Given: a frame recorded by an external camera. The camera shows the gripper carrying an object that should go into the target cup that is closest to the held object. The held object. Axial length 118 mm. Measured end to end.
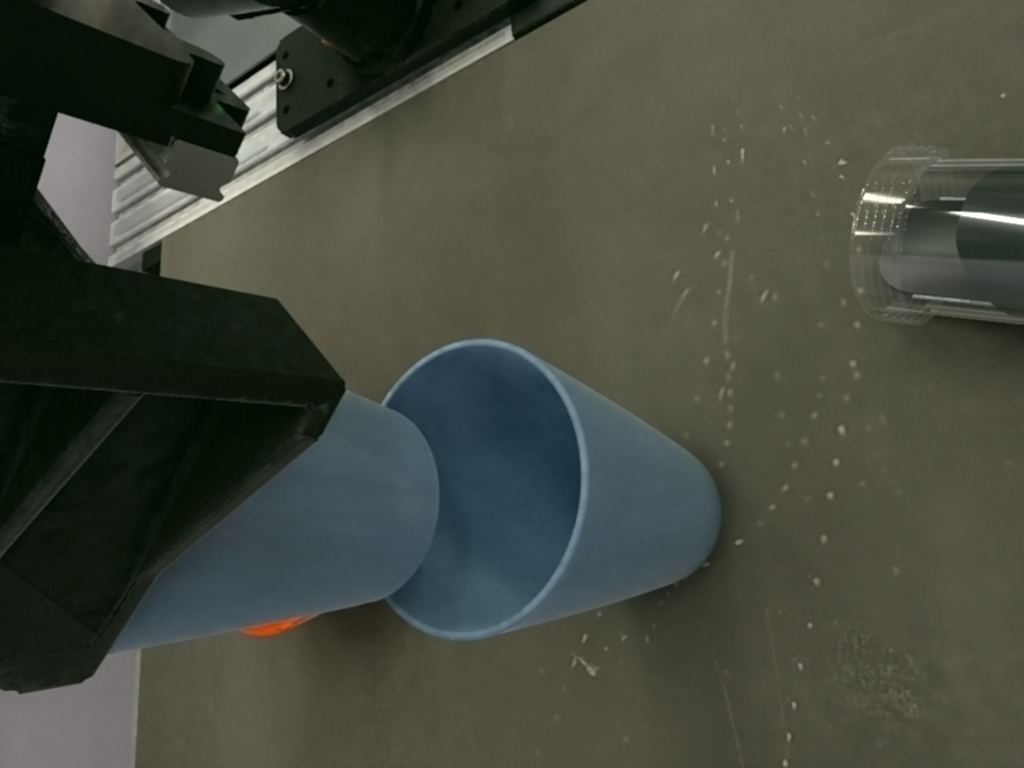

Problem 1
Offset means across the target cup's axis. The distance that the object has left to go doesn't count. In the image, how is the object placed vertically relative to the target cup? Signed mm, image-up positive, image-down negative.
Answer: -8.5 mm

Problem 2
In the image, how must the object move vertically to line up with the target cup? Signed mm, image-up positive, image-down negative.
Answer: +8.5 mm

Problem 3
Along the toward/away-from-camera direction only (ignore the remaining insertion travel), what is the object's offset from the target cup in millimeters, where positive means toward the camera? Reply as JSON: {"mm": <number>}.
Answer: {"mm": -20.4}
